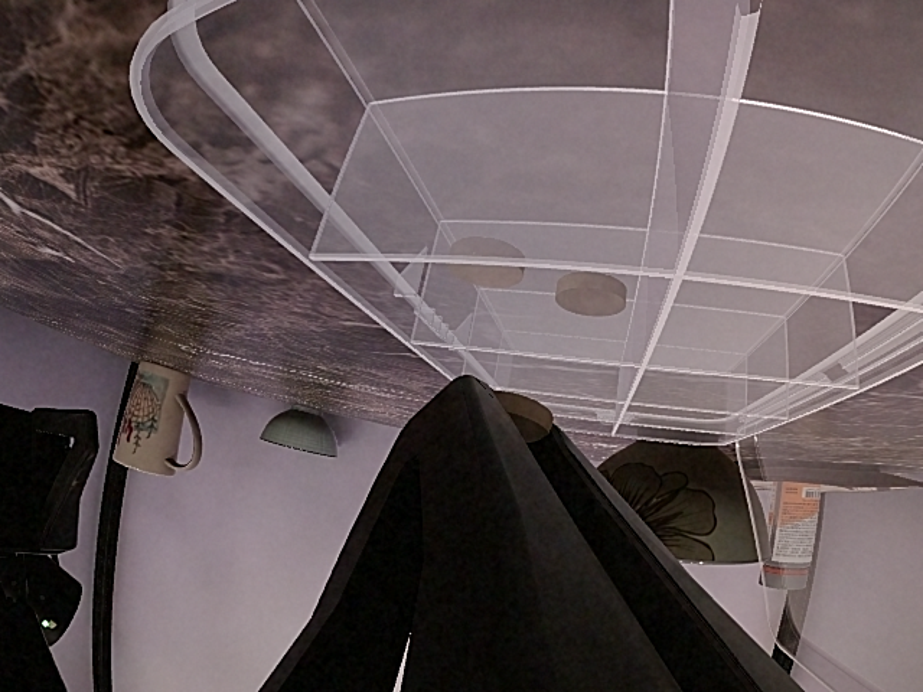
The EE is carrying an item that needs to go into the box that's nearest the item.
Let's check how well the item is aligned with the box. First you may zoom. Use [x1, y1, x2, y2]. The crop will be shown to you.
[290, 140, 710, 560]
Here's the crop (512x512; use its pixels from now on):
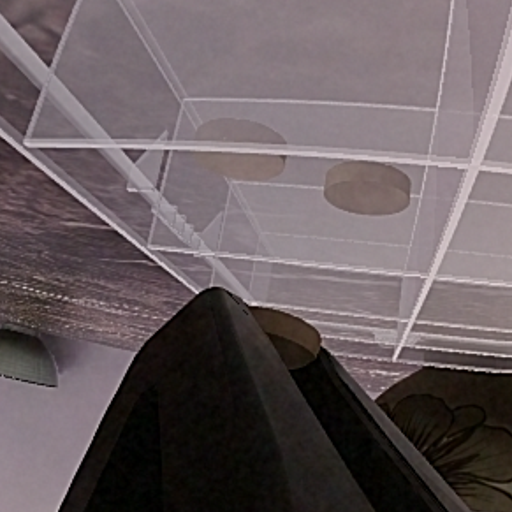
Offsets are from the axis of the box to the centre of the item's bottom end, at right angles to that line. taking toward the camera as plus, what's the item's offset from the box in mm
+2.7 mm
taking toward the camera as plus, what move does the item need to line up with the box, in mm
-2.7 mm
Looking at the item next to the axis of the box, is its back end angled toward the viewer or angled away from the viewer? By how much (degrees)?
Toward, 13 degrees
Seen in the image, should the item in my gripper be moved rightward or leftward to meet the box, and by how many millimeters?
Rightward, 2.1 mm
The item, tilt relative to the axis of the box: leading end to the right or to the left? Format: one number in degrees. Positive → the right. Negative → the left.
5
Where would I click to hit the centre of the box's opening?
[296, 289]
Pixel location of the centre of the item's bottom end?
[274, 317]
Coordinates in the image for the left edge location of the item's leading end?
[226, 306]
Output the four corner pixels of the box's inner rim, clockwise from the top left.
[150, 249], [426, 277], [409, 320], [208, 297]
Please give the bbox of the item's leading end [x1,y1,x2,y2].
[226, 294, 323, 338]
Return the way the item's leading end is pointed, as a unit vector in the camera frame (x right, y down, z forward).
[0.28, -0.85, 0.45]
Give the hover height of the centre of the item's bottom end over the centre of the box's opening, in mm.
4.4 mm
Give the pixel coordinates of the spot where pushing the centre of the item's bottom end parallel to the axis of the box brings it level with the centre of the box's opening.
[280, 282]
